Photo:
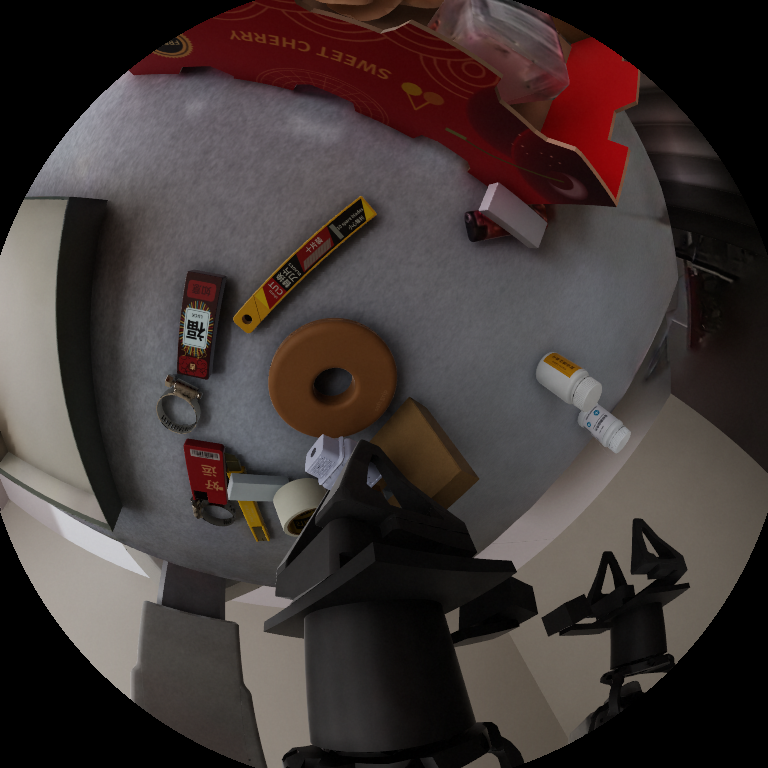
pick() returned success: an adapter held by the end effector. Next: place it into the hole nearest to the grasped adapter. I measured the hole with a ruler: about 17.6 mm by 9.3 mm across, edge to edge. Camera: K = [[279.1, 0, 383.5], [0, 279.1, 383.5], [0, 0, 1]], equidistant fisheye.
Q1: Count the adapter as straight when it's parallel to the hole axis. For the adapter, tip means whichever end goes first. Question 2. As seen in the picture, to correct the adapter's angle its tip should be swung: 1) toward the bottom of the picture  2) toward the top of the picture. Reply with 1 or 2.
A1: 2
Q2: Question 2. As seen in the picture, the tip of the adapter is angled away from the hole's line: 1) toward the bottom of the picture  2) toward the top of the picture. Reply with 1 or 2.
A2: 1
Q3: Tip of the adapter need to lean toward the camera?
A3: No
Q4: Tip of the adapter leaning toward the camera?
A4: Yes
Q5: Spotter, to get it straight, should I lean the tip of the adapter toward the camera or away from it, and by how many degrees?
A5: Away from the camera, 6°
